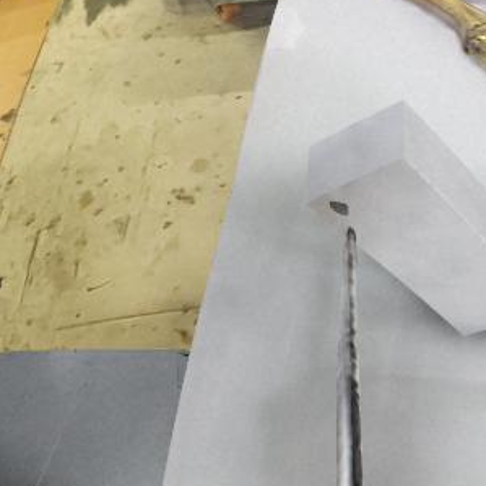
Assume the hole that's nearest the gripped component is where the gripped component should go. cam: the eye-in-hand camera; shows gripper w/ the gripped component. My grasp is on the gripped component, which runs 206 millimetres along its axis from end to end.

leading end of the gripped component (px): (351, 229)
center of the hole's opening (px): (340, 207)
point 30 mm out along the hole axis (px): (336, 286)
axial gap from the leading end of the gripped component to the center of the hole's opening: 9 mm
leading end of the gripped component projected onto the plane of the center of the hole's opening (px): (352, 207)
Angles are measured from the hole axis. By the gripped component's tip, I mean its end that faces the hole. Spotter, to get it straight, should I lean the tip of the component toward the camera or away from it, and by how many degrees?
Toward the camera, 16.8°
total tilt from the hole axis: 16.8°
